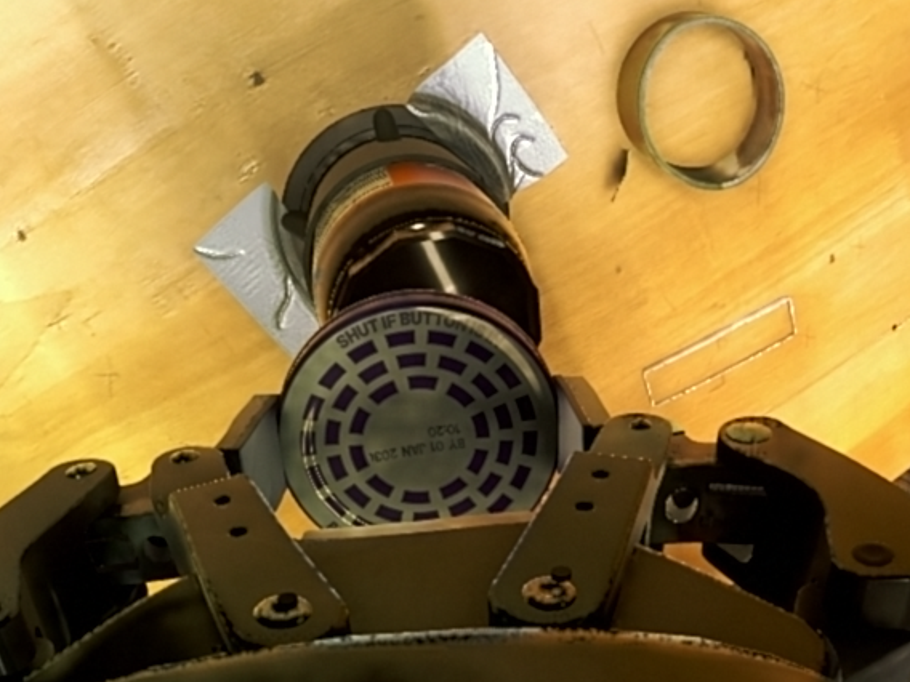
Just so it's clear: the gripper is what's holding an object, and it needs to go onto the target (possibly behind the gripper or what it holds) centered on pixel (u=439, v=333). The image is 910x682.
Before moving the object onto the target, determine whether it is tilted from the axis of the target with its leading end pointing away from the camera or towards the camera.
Away

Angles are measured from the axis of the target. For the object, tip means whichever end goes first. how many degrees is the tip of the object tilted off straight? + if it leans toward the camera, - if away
-10°

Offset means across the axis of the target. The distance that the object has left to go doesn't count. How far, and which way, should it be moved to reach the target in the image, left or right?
12.0 mm right

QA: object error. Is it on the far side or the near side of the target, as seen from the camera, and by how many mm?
Far side, 4.9 mm

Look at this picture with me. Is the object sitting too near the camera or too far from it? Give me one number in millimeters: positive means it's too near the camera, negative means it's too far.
-4.9 mm

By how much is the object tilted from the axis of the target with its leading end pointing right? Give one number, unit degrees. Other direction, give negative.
3

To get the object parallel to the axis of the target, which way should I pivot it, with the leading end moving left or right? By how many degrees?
3° left

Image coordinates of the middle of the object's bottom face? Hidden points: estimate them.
[418, 429]

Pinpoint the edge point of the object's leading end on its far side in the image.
[452, 544]

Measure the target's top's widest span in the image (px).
214

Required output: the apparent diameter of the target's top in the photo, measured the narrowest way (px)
190

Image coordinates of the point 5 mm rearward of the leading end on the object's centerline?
[419, 437]

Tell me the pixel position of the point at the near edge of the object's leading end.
[378, 294]

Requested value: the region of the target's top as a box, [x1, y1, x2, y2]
[332, 229, 542, 425]

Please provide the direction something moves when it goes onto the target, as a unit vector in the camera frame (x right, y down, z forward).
[-0.07, -0.37, 0.93]

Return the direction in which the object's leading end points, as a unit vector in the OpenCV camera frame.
[0.04, -0.22, 0.97]

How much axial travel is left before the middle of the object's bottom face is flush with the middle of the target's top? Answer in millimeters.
36.2 mm

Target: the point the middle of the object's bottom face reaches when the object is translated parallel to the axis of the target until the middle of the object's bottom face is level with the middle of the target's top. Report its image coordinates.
[403, 361]

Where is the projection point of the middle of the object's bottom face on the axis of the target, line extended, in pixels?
[463, 397]
